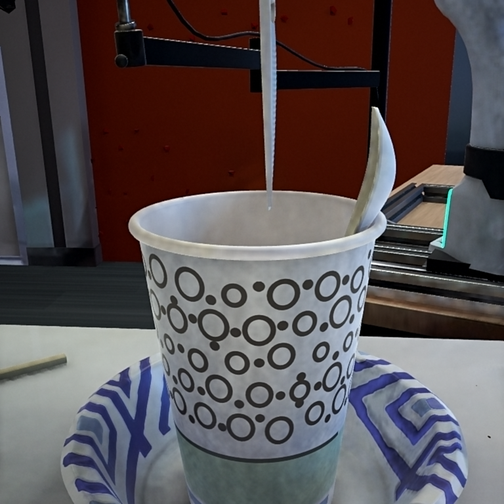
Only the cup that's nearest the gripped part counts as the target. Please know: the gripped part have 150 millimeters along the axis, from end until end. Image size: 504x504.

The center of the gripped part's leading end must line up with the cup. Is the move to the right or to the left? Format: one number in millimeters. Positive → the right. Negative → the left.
-4.8

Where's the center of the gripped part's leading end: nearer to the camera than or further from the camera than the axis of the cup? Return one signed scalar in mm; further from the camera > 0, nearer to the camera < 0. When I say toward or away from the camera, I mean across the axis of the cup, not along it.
-0.2

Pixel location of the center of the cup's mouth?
(256, 213)

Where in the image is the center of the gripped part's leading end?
(269, 209)

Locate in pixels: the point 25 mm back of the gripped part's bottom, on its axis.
(267, 136)

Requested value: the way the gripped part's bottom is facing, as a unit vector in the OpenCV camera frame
[0.03, 0.96, 0.27]

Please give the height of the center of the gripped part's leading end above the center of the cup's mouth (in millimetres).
1.5 mm

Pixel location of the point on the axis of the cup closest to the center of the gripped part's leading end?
(255, 209)

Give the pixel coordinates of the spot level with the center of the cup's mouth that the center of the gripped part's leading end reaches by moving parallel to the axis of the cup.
(269, 213)
